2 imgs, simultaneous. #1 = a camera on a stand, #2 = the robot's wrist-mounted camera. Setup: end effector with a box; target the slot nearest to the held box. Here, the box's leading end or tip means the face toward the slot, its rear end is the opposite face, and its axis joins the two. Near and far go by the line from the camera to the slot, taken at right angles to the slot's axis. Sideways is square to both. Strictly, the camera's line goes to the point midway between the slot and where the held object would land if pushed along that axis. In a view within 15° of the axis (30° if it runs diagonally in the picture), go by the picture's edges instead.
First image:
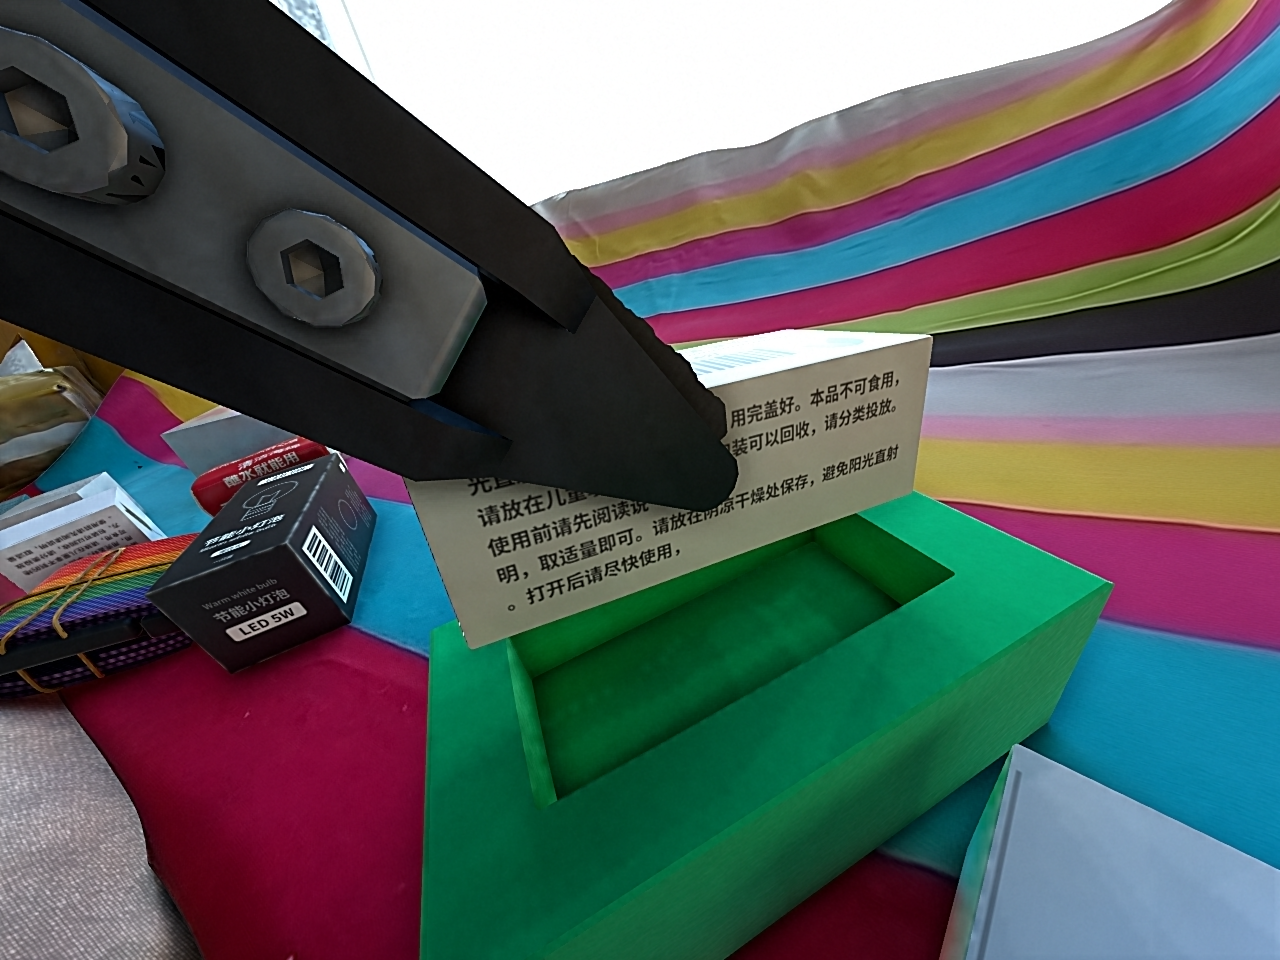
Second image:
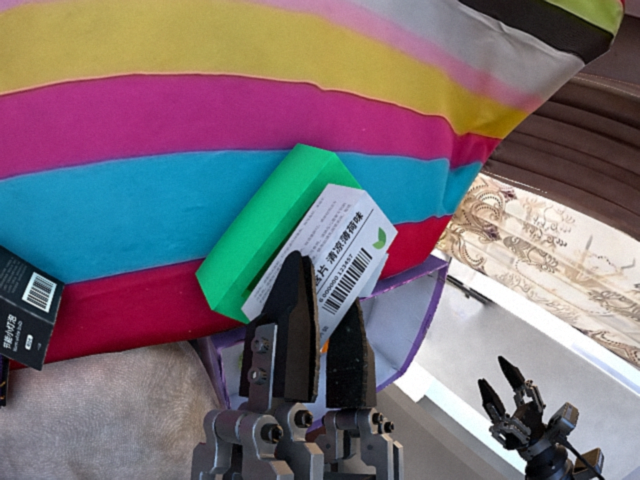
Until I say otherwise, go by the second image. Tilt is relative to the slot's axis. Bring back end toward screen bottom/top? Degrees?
Toward screen bottom, 6°

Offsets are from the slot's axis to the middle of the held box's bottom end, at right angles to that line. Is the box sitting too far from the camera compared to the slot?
No

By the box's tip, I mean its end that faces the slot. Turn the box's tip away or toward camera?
toward

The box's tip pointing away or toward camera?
away
